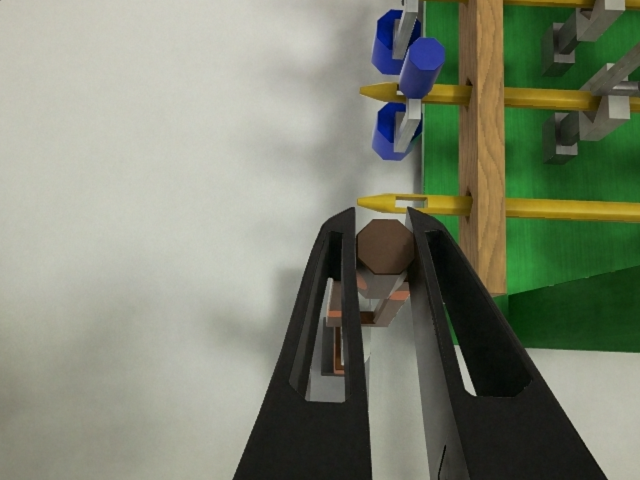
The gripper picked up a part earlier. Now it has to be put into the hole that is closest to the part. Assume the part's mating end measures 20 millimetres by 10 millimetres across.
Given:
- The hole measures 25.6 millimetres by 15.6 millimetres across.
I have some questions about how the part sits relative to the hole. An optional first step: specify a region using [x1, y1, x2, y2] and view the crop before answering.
[290, 300, 400, 410]
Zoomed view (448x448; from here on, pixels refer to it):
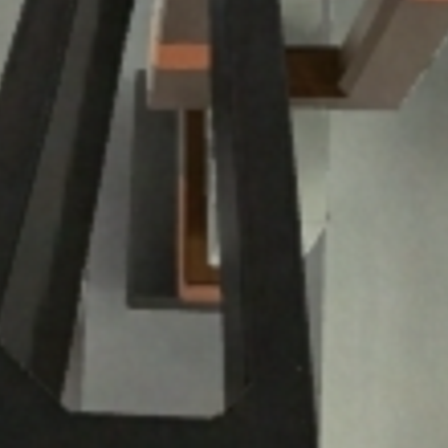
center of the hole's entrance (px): (202, 190)
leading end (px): (226, 204)
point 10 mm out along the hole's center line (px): (206, 192)
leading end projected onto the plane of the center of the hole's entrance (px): (219, 201)
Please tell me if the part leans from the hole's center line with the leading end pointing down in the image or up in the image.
down
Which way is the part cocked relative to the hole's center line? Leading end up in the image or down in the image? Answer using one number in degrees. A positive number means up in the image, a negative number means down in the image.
-10
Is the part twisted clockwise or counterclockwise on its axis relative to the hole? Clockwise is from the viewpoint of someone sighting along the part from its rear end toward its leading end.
counterclockwise
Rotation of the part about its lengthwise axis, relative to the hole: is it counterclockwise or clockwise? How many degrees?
2 deg counterclockwise
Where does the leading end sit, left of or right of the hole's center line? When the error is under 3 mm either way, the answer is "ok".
ok
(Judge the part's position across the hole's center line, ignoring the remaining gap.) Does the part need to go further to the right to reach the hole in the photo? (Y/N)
N
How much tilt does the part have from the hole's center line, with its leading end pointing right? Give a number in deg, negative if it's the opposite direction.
-1
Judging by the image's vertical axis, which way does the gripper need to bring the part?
Up
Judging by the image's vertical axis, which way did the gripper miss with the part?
Down
